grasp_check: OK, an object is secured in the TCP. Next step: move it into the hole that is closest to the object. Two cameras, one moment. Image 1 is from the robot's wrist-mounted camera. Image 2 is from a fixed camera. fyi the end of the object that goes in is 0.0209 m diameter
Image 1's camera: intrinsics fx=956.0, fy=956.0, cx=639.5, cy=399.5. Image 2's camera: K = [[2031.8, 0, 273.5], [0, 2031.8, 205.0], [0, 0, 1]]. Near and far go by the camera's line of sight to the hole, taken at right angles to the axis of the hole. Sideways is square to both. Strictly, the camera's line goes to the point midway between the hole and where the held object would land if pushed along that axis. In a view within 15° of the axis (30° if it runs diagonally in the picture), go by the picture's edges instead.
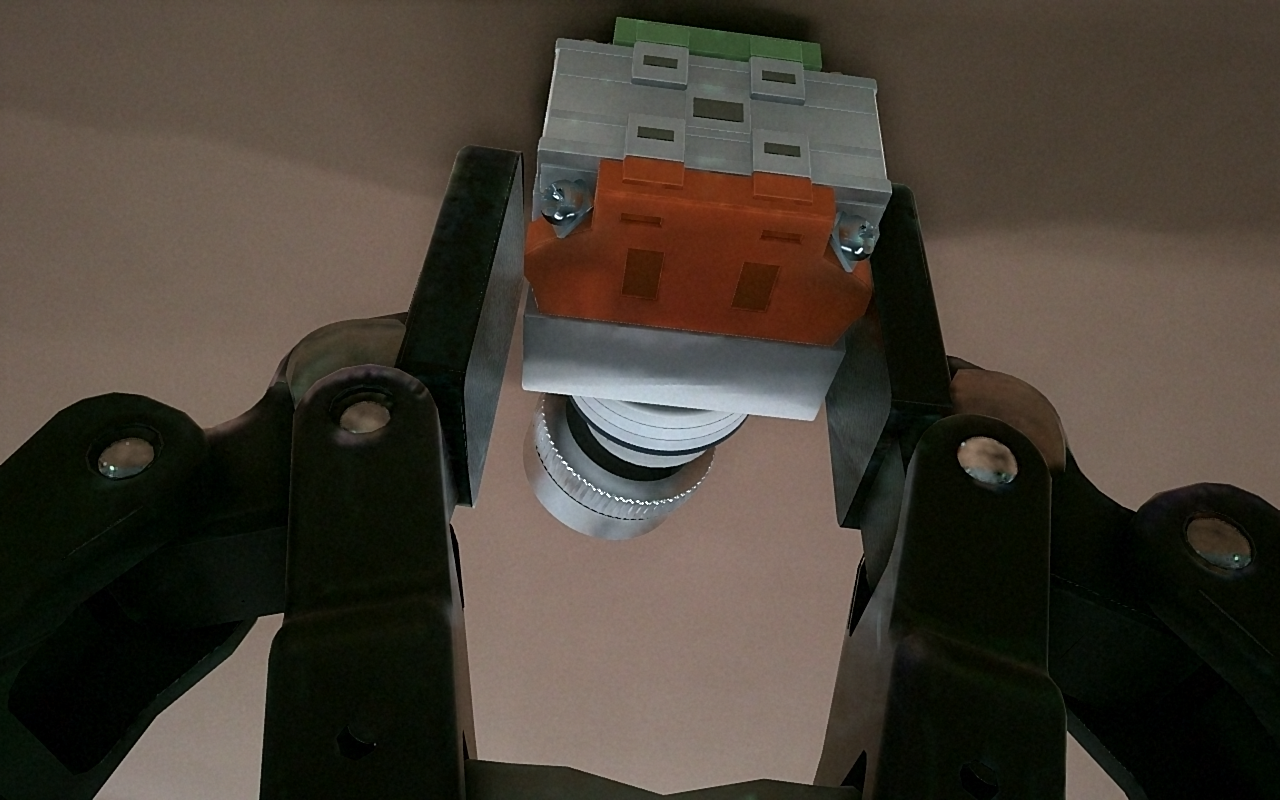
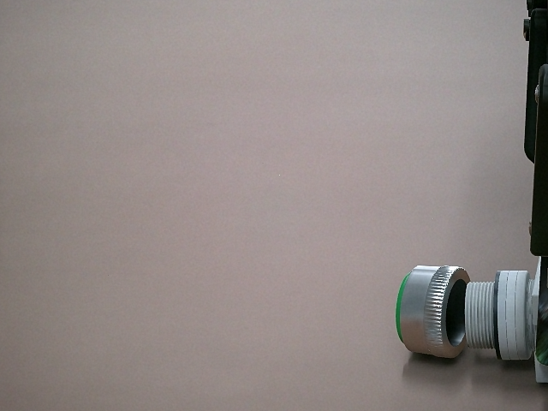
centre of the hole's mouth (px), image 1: (632, 419)
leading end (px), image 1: (653, 409)
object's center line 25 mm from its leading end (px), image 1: (676, 299)
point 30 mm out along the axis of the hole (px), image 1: (710, 299)
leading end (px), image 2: (468, 315)
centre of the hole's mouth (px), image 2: (457, 312)
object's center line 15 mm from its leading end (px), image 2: (517, 315)
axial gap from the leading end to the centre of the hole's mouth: 4.4 mm
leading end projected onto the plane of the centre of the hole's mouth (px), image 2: (455, 314)
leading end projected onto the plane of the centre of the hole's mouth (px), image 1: (642, 424)
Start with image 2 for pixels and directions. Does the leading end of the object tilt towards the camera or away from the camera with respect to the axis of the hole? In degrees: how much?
12 degrees towards
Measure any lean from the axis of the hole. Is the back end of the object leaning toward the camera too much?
No
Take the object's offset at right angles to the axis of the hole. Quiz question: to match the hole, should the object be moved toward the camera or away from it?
Away from it
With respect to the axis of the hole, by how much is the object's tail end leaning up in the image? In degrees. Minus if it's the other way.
6
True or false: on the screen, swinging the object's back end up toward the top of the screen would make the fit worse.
True
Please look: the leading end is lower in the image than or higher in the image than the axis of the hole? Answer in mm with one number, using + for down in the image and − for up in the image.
0.5
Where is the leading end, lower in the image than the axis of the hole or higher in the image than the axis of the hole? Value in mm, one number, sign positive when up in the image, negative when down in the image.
-0.5
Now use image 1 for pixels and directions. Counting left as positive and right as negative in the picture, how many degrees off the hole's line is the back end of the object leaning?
12°
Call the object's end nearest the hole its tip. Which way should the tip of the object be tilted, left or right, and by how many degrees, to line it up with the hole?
Left, 12 degrees
